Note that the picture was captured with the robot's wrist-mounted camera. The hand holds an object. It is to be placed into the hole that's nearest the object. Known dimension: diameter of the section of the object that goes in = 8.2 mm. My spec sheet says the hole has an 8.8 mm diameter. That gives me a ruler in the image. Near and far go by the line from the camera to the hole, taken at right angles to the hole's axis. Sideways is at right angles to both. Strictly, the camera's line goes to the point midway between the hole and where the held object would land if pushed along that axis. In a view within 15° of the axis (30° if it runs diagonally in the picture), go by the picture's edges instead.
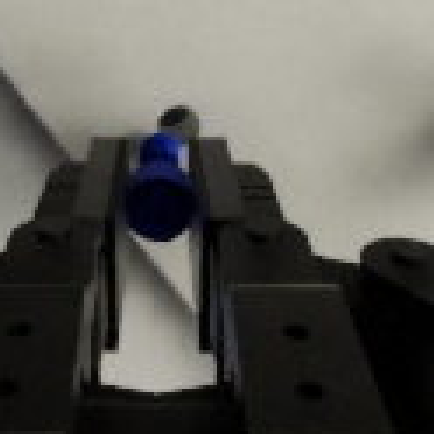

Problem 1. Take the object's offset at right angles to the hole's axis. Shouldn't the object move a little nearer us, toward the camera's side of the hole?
Yes
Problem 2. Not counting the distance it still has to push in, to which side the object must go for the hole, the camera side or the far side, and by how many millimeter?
To the camera side, 2.8 mm.
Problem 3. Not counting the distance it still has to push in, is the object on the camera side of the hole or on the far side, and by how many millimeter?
On the far side, 2.8 mm.
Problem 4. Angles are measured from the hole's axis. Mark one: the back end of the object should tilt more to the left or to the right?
right
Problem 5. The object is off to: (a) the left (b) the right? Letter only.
a
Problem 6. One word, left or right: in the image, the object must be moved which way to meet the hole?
right
